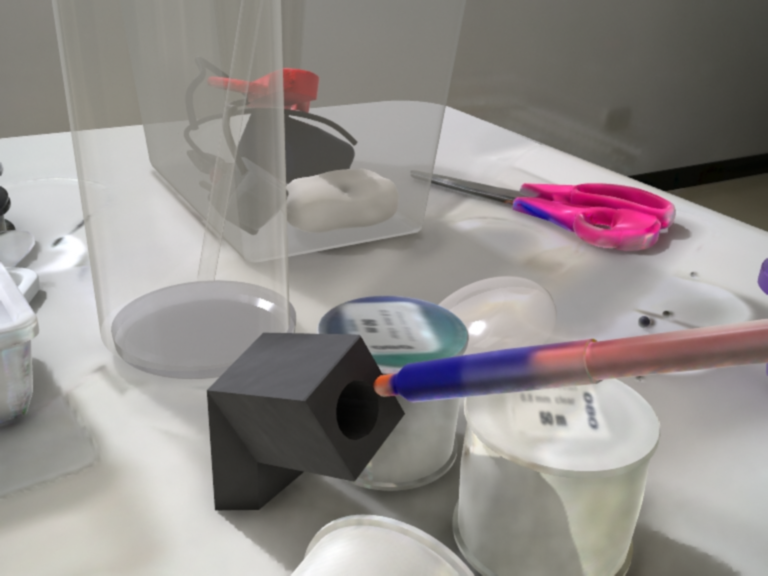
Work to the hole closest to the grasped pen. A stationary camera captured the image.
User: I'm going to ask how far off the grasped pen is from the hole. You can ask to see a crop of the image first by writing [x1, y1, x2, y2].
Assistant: [290, 290, 490, 490]
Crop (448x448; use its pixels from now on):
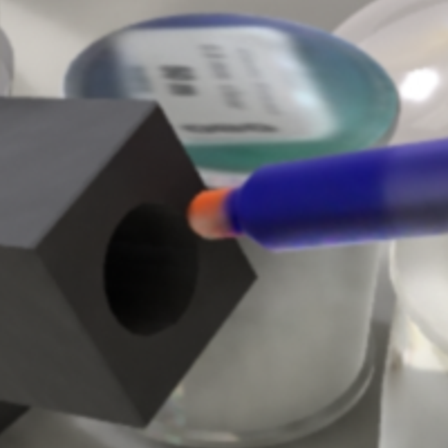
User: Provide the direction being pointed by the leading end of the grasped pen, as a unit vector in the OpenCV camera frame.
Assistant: [-0.73, 0.16, 0.67]
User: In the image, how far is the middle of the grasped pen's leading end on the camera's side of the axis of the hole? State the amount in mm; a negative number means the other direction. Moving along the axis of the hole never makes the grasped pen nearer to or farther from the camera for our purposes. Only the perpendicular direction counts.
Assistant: -4
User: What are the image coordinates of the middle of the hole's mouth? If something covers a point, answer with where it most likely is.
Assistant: (152, 268)
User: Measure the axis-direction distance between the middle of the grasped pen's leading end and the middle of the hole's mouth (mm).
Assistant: 3 mm
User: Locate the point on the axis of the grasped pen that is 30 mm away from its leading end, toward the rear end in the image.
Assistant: (401, 193)
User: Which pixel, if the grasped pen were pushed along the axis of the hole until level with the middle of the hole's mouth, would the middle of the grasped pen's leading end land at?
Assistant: (180, 214)
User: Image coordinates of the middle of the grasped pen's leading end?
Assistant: (198, 215)
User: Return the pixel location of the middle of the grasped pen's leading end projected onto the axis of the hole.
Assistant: (170, 270)
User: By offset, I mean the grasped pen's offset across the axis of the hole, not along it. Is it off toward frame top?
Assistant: Yes
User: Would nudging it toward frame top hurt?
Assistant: Yes
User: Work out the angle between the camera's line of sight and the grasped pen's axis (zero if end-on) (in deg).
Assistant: 47°
